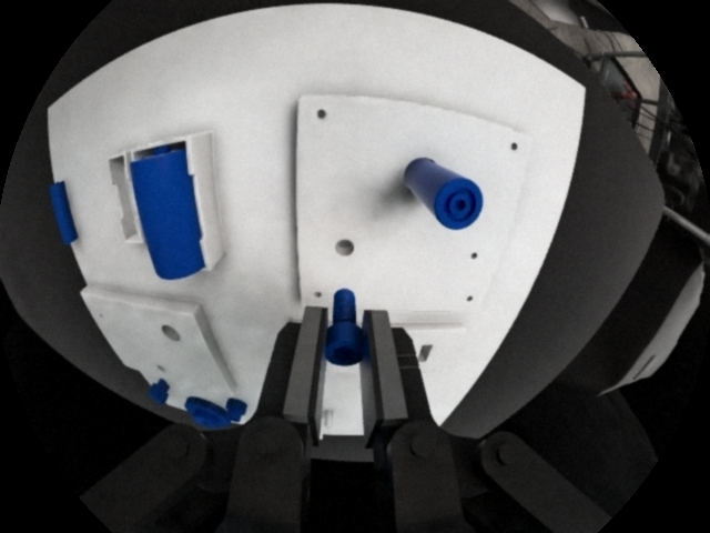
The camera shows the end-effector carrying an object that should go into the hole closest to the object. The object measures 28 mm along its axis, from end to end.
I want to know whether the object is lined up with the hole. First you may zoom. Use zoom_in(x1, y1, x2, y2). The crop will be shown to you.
zoom_in(270, 170, 450, 350)
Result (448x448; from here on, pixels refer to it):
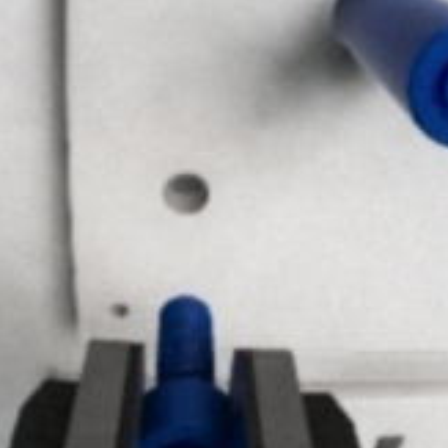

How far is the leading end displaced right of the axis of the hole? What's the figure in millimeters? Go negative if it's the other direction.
0.4

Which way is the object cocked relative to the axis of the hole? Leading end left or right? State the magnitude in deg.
0°

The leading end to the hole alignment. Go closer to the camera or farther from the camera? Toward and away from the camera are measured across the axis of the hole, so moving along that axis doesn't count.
Closer

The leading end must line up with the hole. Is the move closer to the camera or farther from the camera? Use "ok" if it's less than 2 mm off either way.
Closer
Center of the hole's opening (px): (185, 194)
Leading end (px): (185, 316)
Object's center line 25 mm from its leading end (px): (185, 440)
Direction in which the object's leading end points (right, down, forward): [-0.03, -0.52, 0.85]
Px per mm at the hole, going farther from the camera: 4.6
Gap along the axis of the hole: 31.5 mm
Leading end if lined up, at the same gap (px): (183, 290)
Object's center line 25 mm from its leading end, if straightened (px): (184, 441)
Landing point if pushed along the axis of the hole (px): (187, 217)
